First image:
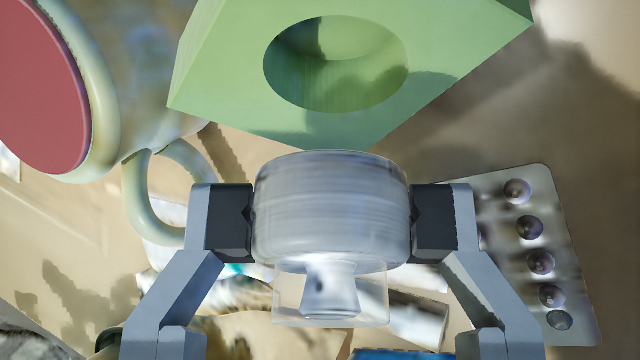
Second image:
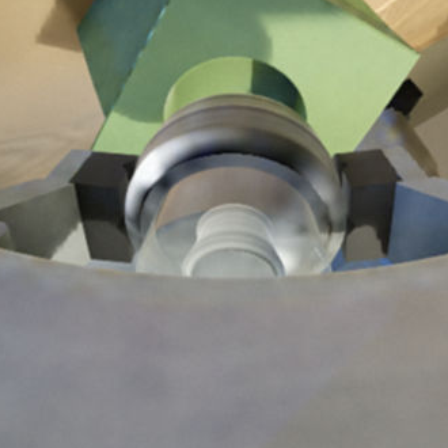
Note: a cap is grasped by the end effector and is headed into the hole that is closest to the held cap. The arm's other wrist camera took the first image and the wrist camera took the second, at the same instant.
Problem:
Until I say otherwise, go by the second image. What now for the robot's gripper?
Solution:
Tilt the cap's rear end 7° away from the camera, pivoting on its leading end. Shift the cap 0.9 mm left and 4.6 mm away from the camera. Then slide it straight in.
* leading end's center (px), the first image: (330, 178)
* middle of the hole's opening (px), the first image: (335, 70)
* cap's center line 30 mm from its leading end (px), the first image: (330, 293)
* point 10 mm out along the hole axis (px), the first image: (335, 98)
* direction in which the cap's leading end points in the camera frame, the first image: [0.01, -0.94, 0.35]
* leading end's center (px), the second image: (237, 175)
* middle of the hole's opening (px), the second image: (235, 123)
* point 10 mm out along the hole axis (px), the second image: (234, 140)
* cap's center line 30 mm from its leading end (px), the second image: (234, 260)
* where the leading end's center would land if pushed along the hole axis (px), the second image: (238, 109)
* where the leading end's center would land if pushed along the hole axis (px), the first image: (331, 80)
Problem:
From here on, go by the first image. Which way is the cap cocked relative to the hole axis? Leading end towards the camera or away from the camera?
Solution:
towards
